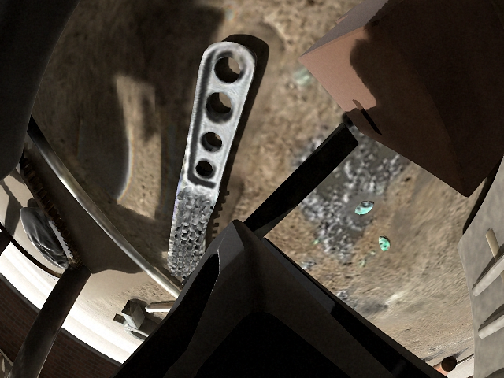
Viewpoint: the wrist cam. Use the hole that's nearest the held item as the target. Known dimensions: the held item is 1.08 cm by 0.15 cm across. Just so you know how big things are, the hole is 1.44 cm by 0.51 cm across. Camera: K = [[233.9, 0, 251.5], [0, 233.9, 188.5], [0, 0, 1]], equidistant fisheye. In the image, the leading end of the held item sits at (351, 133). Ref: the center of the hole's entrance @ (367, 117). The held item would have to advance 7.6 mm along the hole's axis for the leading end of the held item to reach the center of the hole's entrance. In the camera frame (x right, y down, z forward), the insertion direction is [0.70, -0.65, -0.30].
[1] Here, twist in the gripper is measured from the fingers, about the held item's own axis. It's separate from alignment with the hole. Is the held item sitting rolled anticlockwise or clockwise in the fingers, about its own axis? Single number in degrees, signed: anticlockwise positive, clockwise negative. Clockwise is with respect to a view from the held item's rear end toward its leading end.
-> -14.8
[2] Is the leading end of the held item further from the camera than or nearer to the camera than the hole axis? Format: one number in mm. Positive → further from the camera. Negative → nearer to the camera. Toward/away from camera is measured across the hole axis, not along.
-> 0.0
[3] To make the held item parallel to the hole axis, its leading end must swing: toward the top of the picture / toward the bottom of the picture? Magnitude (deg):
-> down, 3.3°
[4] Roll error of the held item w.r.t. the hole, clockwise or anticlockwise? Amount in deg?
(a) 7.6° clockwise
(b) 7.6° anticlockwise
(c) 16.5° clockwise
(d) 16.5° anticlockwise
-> c
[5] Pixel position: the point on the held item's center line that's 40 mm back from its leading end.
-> (264, 219)
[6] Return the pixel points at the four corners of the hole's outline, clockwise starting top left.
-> (351, 99), (358, 100), (383, 135), (375, 132)
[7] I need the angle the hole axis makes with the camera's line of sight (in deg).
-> 75.0°
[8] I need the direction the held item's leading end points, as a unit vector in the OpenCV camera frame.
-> [0.66, -0.69, -0.29]
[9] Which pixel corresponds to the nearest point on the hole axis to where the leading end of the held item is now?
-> (351, 132)
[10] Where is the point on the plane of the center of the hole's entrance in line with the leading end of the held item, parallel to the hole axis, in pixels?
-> (367, 117)
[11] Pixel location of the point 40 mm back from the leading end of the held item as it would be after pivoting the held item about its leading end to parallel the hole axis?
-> (260, 214)
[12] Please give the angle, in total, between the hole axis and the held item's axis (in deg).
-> 3.3°
